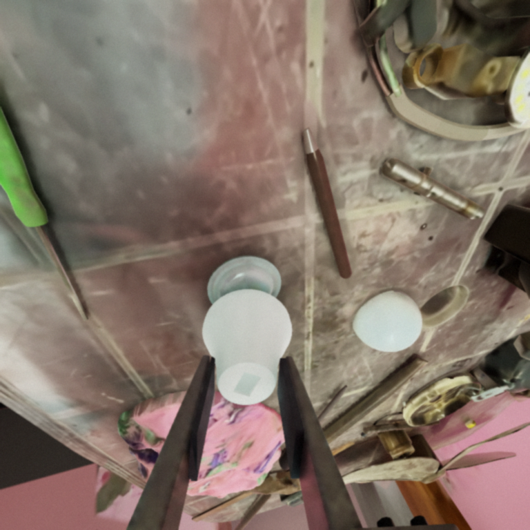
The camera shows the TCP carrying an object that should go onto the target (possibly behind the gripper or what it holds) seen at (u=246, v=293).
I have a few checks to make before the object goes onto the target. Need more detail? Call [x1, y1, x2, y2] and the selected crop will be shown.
[140, 200, 350, 410]
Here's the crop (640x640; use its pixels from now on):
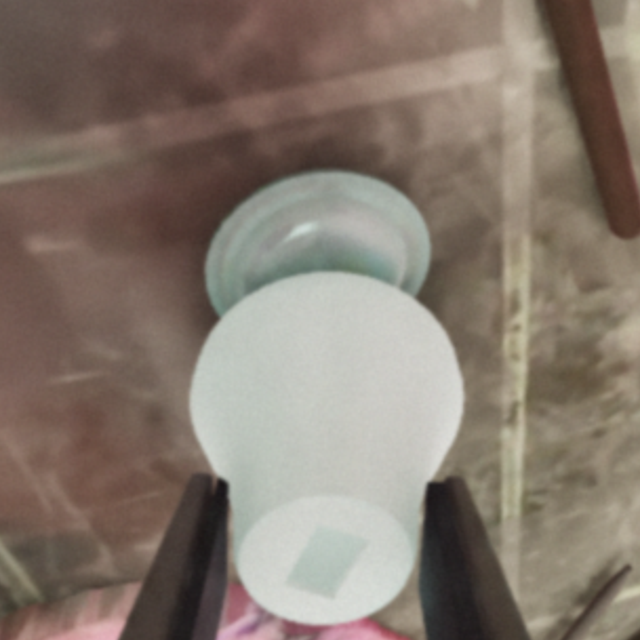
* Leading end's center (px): (328, 384)
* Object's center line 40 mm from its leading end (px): (326, 528)
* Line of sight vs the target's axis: 41°
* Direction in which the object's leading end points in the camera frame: [-0.06, -0.36, 0.93]
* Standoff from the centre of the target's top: 8.8 mm
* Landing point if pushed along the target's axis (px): (322, 356)
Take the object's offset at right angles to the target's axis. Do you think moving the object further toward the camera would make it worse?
No
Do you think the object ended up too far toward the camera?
No
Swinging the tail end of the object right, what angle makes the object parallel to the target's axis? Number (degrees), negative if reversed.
8
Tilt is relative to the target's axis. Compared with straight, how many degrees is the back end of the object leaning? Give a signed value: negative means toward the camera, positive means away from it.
-13°
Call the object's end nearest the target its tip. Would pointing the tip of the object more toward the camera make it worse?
No
